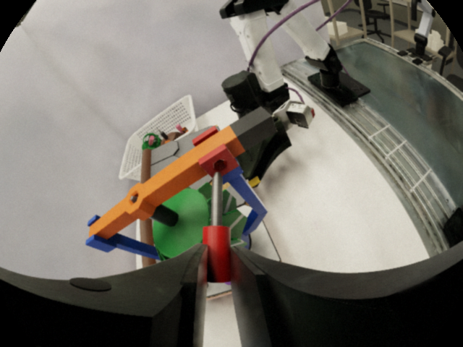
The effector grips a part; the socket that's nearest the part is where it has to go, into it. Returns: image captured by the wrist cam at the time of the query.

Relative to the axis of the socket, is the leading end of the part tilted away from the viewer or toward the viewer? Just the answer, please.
toward

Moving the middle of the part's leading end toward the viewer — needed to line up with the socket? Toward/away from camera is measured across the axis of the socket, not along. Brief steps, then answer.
Leading end at (217,173), socket at (220,165)
Gap along the axis ≈ 2.6 mm
Pushed straight in, it lands at (216,170)
Its miss has a component of 2.7 px away from the viewer
Scale that way ≈ 1.17 px/mm
Offset = 2.7 / 1.17 = 2.3 mm
=> yes

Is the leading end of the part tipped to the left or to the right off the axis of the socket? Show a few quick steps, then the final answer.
Leading end at (217,173)
50 mm back along its center line: (216,261)
If it were straight, that would be at (250,252)
The difference has a component of 37.9 px to the left
At about 2.11 px/mm, that's 37.9 / 2.11 = 18.0 mm
Its tail end leans asin(18.0 / 50) = 21° that way, so its leading end points to the right
=> right

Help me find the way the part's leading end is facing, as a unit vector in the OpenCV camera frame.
[-0.01, -0.90, 0.44]
